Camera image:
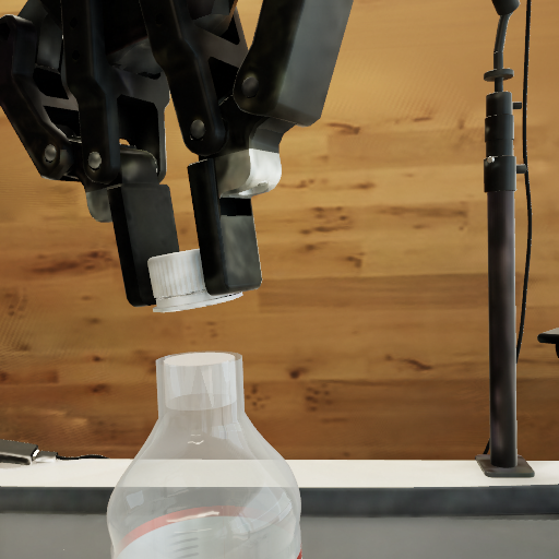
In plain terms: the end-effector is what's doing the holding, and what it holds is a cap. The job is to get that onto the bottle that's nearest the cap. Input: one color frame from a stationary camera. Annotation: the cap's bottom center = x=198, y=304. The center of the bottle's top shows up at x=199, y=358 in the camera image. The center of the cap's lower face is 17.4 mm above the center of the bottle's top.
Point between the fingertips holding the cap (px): x=196, y=297
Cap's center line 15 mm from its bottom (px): x=189, y=255
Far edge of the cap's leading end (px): x=198, y=301
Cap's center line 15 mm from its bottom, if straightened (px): x=196, y=255
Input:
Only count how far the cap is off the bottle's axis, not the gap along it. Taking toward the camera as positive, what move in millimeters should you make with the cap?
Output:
-5 mm
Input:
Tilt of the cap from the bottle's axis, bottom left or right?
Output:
Right
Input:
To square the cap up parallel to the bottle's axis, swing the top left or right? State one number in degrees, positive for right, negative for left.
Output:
8
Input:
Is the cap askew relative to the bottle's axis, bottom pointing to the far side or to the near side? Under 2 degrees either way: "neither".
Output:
neither
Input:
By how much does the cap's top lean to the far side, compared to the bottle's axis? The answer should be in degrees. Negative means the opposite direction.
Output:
1
